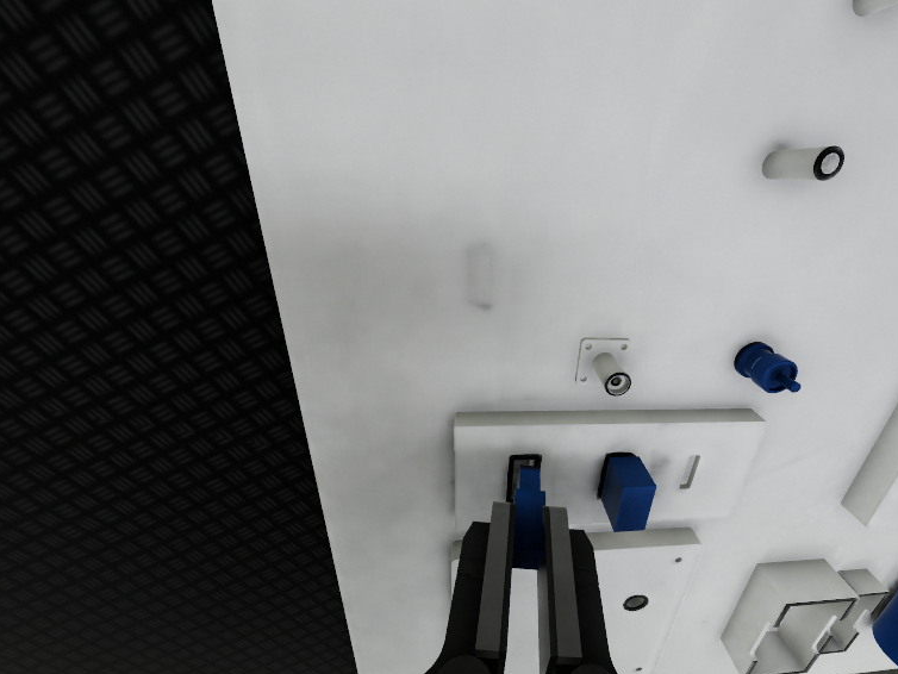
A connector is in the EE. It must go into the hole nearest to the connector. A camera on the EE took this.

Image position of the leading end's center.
[526, 483]
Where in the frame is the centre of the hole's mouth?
[522, 480]
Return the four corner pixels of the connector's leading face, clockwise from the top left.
[520, 464], [540, 466], [532, 500], [514, 499]
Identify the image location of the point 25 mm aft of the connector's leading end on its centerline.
[525, 557]
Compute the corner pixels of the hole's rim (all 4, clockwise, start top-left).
[513, 460], [534, 459], [530, 499], [510, 500]
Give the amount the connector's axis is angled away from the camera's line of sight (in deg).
52°
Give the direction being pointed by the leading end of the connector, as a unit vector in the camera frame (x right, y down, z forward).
[0.02, -0.55, 0.84]
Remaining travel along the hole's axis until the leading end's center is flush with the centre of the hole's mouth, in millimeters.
9.0 mm
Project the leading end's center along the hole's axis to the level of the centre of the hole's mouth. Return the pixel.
[523, 465]
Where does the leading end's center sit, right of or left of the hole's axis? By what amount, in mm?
right, 1.3 mm
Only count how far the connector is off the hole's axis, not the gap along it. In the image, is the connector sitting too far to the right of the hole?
Yes
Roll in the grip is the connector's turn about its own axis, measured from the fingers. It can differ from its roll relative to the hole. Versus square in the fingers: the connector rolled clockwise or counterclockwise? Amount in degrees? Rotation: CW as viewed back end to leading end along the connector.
clockwise, 2°
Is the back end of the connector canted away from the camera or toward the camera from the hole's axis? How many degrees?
away, 7°
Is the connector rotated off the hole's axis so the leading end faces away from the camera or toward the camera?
toward
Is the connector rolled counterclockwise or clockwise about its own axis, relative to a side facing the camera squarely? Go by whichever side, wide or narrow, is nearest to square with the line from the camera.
clockwise
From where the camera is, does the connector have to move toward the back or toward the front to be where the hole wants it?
back
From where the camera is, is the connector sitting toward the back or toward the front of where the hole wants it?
front
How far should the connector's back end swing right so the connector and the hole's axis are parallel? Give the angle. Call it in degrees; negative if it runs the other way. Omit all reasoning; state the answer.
9
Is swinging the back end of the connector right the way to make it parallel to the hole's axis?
yes
